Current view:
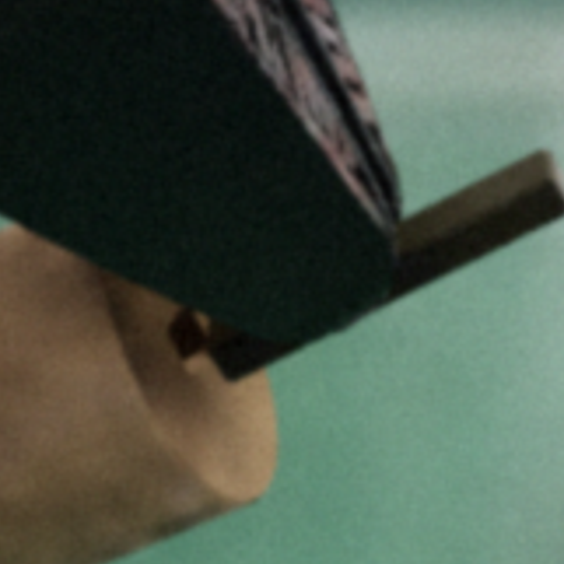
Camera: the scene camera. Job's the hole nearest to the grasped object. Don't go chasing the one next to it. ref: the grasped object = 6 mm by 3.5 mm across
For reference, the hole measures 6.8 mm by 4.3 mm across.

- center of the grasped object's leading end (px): (216, 352)
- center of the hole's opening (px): (189, 339)
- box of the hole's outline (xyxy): [166, 300, 212, 378]
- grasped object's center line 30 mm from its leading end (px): (560, 178)
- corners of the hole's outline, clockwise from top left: (187, 300), (212, 346), (192, 378), (166, 331)
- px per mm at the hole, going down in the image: 12.8
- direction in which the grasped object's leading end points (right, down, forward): [-0.89, 0.45, 0.07]
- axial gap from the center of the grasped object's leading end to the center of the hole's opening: 3 mm
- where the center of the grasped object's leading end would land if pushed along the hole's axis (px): (182, 366)
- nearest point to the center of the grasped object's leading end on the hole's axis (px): (223, 324)
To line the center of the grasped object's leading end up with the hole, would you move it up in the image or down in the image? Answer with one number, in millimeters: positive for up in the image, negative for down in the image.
2
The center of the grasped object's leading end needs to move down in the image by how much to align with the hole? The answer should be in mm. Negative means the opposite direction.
-2
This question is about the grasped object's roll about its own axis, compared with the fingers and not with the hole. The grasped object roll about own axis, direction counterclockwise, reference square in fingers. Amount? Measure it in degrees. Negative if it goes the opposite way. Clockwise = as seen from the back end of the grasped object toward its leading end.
9.6
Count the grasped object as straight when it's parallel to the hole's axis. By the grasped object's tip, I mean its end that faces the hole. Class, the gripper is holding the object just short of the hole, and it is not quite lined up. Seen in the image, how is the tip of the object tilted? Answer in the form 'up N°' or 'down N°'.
down 3.8°
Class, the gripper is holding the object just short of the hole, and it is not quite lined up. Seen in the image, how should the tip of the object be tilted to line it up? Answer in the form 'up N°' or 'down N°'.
up 3.8°
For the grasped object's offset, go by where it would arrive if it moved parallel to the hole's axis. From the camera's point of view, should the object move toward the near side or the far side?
Toward the far side.
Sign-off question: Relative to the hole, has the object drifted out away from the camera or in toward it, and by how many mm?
In toward the camera, 4 mm
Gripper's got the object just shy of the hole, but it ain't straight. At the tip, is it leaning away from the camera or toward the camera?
Toward
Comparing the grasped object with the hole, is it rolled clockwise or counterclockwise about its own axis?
counterclockwise
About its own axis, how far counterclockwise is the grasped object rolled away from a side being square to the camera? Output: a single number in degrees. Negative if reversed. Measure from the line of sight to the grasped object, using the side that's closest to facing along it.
25.2
